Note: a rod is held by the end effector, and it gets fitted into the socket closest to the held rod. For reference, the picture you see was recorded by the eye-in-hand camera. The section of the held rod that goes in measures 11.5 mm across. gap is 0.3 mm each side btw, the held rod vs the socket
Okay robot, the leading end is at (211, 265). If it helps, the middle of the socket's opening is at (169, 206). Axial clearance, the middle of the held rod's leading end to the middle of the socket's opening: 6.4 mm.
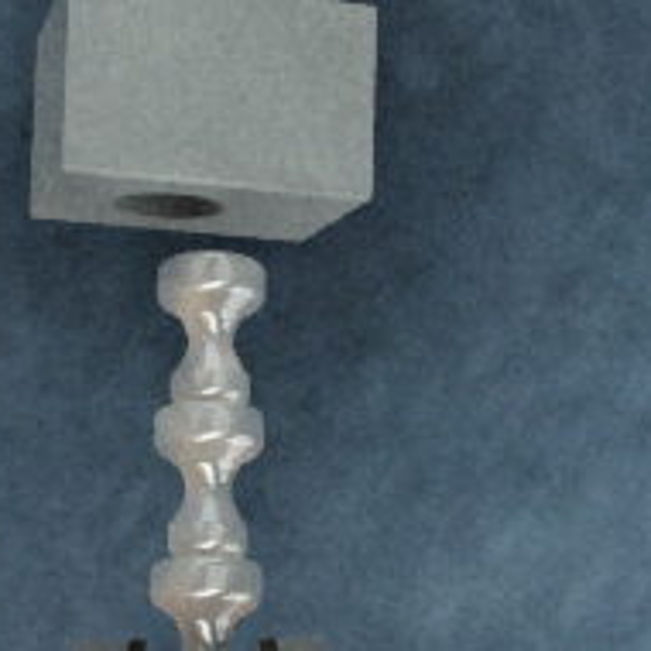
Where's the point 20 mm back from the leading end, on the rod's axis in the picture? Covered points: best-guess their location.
(209, 447)

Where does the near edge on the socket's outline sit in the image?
(168, 193)

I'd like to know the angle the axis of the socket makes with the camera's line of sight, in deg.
78

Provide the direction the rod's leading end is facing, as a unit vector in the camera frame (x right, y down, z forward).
[0.00, -0.98, 0.20]

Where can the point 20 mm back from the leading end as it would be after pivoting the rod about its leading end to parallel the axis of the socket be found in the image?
(205, 451)

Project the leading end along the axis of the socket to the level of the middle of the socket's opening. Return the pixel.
(213, 206)

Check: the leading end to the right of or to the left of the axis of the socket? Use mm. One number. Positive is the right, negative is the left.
4.8

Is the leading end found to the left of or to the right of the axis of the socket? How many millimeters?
4.8 mm right

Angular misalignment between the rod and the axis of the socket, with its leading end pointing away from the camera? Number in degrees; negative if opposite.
8

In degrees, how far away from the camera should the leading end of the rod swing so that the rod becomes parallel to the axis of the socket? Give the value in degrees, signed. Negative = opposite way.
-8

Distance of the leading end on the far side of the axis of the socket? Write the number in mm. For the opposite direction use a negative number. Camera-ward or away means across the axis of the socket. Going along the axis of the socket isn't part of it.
-0.8
